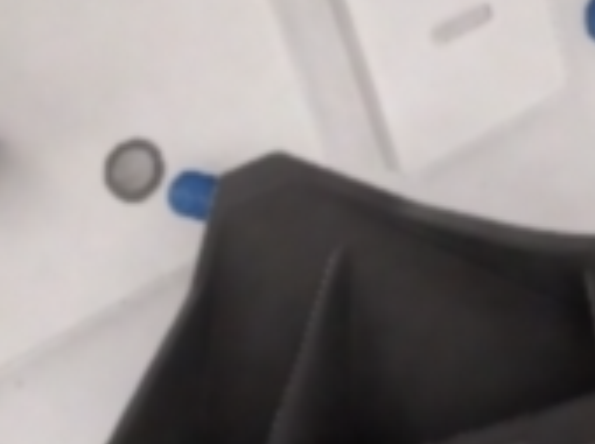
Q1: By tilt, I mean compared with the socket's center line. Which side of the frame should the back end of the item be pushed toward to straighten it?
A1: Left
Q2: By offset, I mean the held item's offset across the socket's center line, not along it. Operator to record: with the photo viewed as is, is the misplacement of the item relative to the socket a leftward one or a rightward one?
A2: Rightward
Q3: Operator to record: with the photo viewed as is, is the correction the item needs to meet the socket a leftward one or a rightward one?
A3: Leftward
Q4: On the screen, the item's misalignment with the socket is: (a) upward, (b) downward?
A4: (a) upward
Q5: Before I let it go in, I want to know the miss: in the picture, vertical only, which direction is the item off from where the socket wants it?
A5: Up
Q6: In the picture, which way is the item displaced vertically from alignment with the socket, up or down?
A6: Up
